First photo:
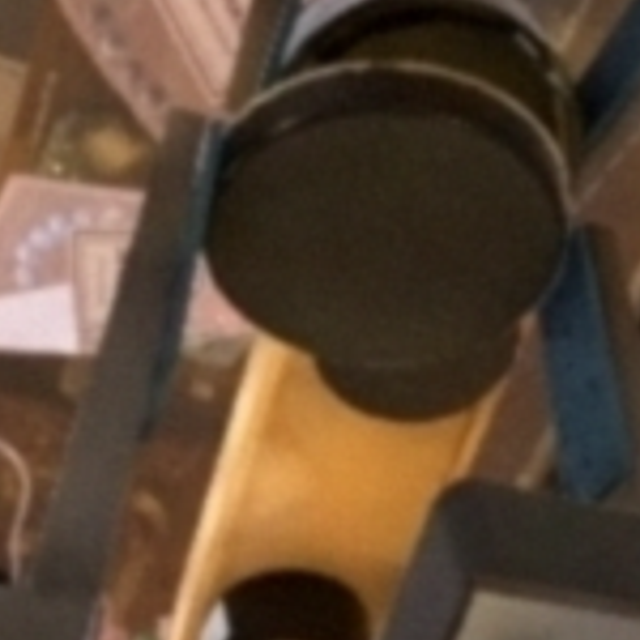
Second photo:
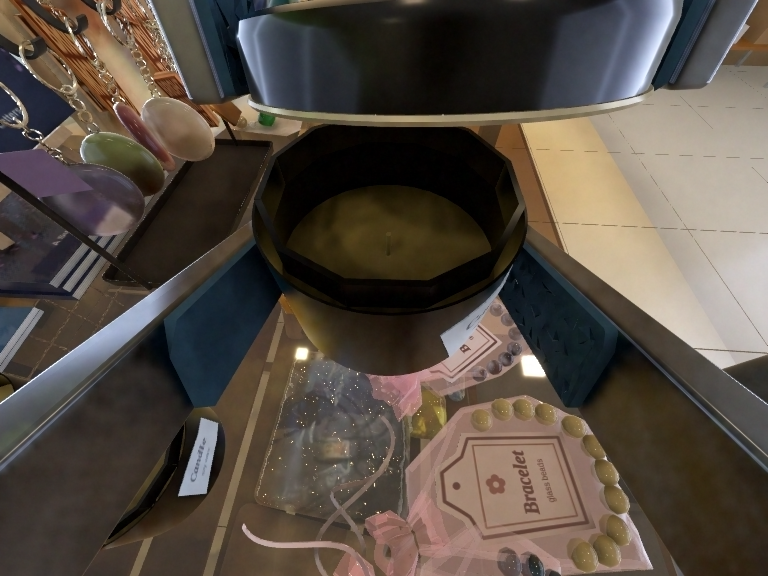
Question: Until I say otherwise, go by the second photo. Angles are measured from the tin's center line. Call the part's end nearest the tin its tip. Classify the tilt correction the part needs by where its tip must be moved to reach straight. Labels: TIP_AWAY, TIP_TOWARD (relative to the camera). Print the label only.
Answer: TIP_AWAY
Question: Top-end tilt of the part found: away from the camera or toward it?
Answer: The top end is tilted 17° away from the camera.
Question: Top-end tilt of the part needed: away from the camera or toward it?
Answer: The top end needs tilting 17° toward the camera.
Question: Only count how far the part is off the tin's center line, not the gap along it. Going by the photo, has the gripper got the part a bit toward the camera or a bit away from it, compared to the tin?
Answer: A bit away from the camera, 7 mm.
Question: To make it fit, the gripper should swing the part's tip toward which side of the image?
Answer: Left
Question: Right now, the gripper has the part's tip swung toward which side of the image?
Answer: Right
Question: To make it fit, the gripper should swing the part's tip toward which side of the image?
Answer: Left
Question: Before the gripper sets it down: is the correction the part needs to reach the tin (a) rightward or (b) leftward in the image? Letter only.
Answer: b
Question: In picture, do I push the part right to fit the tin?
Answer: No
